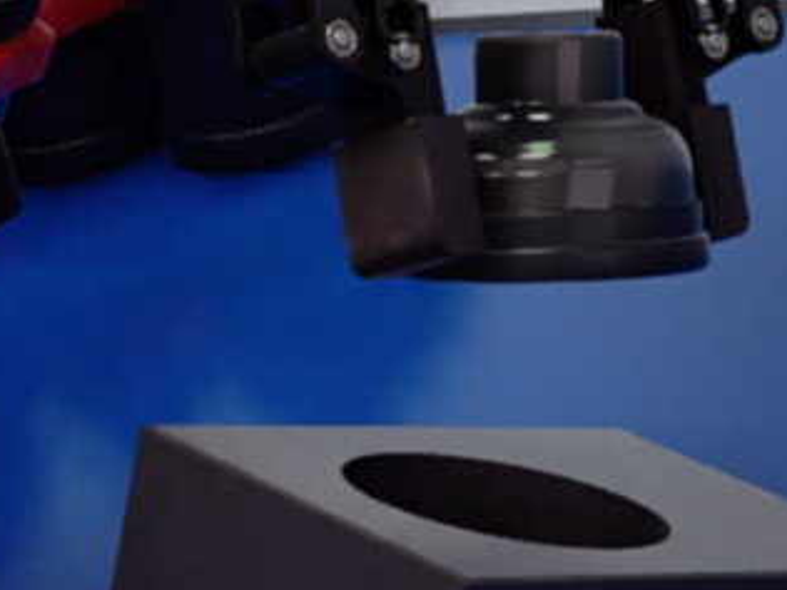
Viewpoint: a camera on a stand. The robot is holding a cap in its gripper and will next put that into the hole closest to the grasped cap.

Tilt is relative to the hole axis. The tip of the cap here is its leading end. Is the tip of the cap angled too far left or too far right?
Too far right

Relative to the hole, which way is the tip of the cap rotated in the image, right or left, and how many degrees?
Right, 12 degrees

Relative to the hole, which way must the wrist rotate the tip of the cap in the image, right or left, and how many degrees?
Left, 12 degrees

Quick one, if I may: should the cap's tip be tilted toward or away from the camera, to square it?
Away
